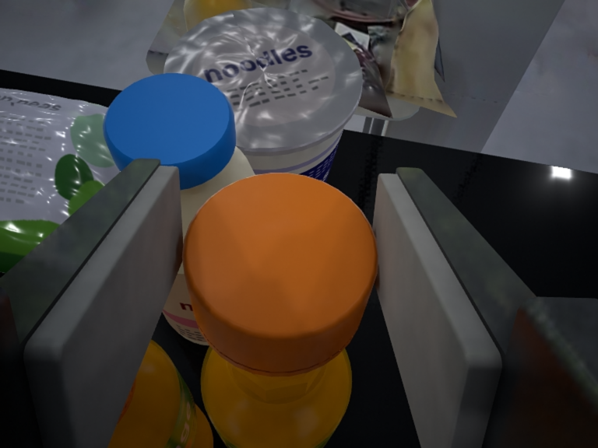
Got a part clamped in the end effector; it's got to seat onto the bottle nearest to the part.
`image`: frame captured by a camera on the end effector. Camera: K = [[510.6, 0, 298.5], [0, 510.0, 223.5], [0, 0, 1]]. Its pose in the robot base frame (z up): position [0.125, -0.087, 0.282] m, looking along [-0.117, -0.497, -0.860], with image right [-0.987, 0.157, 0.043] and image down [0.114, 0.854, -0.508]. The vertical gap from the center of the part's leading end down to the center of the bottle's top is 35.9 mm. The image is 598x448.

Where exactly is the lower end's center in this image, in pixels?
[278, 293]
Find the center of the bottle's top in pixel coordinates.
[277, 336]
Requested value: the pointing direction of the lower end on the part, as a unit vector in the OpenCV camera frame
[-0.06, 0.56, 0.83]
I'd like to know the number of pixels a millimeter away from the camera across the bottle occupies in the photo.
3.8
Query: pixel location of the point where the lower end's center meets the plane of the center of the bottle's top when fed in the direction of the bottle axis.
[277, 349]
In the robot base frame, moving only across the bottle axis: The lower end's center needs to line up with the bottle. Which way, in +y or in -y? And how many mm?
-y, 3 mm
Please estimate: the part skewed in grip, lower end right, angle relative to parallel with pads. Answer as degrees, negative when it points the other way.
-1
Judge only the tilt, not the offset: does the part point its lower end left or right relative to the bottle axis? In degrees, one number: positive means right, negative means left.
-1
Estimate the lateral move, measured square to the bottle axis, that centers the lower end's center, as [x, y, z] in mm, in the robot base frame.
[-0.5, -3.1, 0.0]
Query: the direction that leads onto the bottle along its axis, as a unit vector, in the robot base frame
[0.00, 0.00, -1.00]
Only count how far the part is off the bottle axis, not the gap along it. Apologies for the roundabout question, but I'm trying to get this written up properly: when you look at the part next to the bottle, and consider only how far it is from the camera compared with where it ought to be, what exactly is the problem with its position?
It's too close to the camera
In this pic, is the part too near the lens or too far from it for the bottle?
Too near
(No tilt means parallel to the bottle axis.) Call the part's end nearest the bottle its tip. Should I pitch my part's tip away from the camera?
Yes.
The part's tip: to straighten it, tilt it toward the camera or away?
Away, by 3°.
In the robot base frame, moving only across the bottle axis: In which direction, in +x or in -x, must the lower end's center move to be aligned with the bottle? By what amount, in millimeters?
0 mm
